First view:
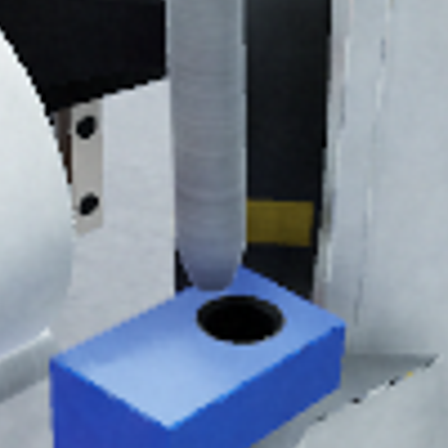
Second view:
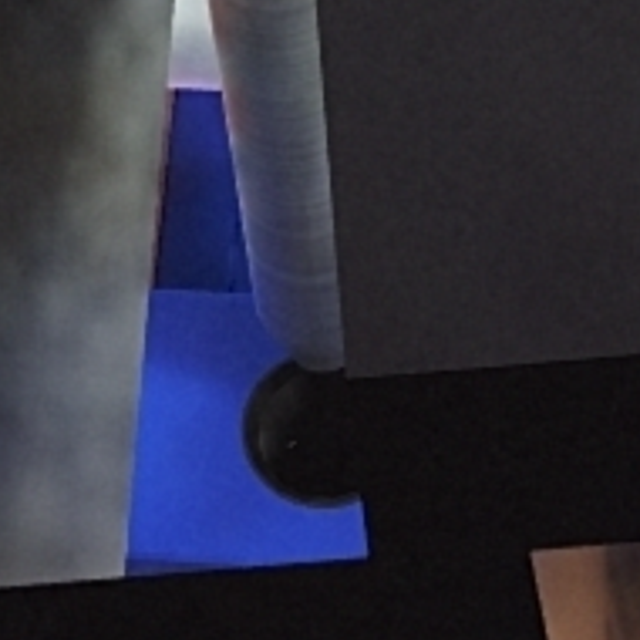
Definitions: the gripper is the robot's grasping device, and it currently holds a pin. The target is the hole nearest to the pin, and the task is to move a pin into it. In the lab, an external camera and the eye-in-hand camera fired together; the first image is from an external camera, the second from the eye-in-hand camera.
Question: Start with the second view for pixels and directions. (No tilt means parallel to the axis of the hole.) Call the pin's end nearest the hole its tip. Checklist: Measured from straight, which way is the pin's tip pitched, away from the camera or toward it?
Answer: The tip is pitched 3.5° toward the camera.
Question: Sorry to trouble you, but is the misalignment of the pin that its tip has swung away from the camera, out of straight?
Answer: No
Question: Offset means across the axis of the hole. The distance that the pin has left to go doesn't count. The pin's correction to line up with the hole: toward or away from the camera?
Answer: Toward
